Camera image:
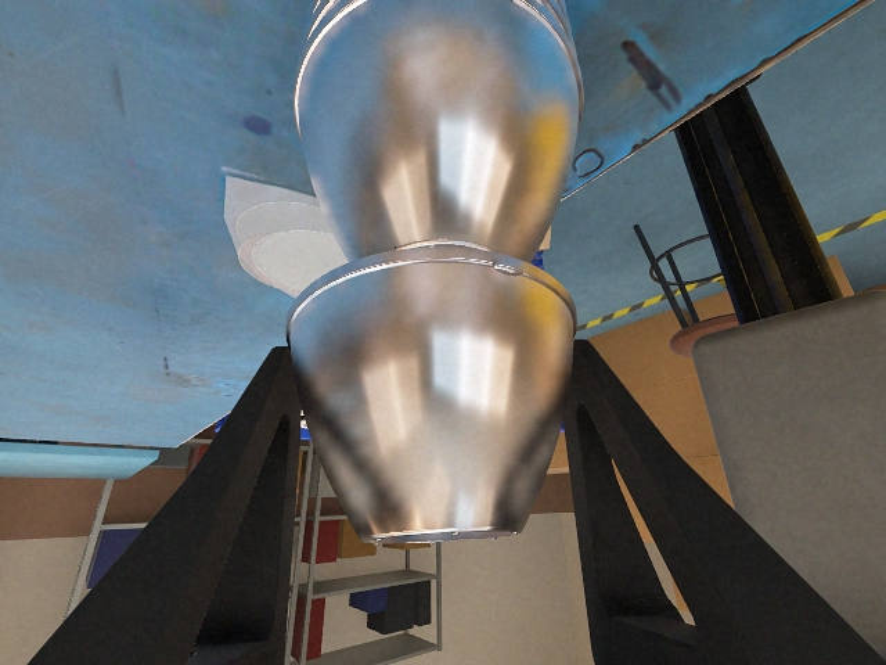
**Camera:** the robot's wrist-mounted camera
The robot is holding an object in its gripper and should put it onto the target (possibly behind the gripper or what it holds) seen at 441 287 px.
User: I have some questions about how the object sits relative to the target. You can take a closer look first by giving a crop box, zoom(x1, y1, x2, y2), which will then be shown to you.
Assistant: zoom(200, 110, 700, 610)
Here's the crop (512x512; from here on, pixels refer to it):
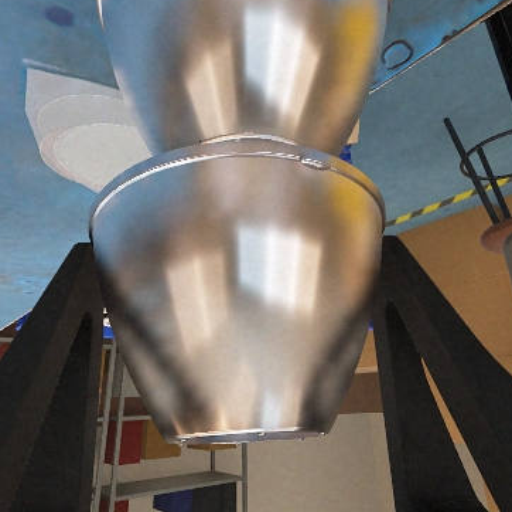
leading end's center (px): [239, 237]
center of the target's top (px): [247, 182]
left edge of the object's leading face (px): [95, 243]
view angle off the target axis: 60 deg
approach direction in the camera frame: [-0.02, -0.92, 0.39]
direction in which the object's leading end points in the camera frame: [-0.05, -0.86, 0.50]
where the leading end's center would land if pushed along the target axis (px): [239, 221]

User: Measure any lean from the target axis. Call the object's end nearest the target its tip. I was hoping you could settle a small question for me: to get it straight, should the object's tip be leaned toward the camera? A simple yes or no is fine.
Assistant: Yes

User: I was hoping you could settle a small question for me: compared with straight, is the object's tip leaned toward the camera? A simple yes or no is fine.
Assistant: No

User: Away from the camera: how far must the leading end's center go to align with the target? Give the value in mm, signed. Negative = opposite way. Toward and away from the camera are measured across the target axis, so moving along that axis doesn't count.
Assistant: -20.1

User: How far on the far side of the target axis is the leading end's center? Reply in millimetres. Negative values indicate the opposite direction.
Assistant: 20.1

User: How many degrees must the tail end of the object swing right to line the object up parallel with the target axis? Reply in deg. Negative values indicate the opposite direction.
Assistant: -2

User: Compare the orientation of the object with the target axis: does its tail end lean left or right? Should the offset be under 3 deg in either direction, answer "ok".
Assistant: ok
